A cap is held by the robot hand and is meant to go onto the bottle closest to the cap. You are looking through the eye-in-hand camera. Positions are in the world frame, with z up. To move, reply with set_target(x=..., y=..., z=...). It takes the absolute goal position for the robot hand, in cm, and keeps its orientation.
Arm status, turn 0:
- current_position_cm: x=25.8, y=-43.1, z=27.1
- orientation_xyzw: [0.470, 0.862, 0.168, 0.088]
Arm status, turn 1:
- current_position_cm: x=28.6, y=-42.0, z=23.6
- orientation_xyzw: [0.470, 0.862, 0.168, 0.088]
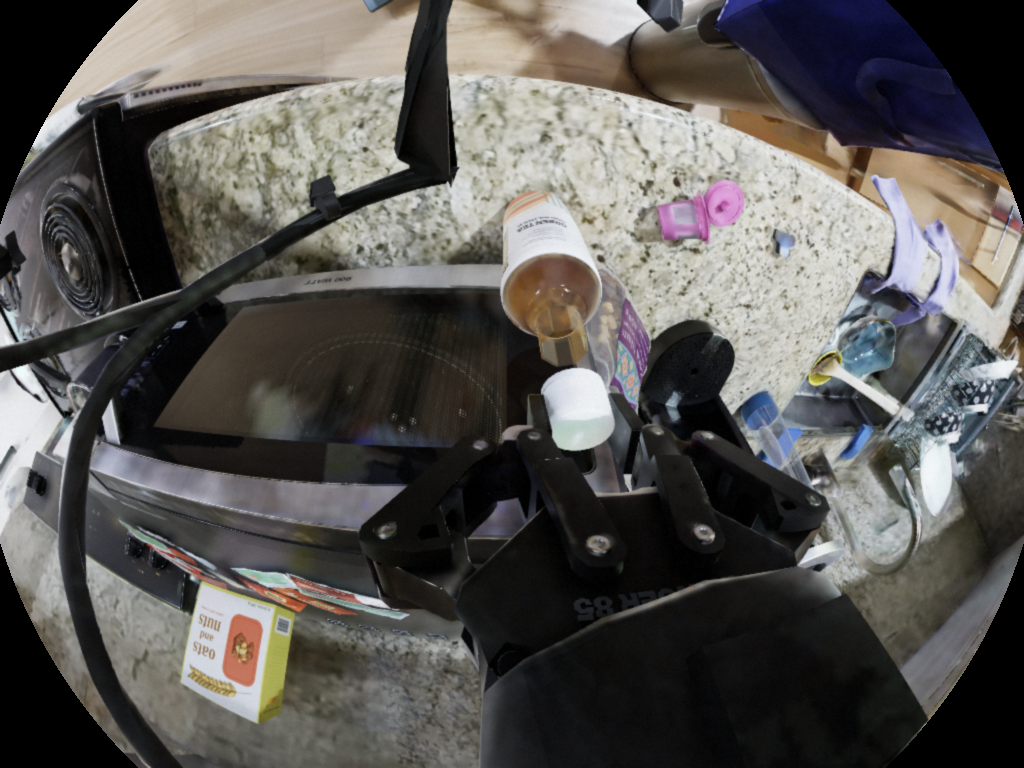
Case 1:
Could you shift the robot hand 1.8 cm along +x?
set_target(x=30.4, y=-42.0, z=23.6)
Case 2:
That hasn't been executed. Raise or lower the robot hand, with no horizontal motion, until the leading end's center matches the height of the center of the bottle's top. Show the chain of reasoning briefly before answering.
Now at x=28.6, y=-42.0, z=23.6
Move by x=0.0, y=0.0, z=-2.3
x: 28.6 + 0.0 = 28.6
y: -42.0 + 0.0 = -42.0
z: 23.6 - 2.3 = 21.3
So: set_target(x=28.6, y=-42.0, z=21.3)
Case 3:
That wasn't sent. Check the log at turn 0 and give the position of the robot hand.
x=25.8, y=-43.1, z=27.1
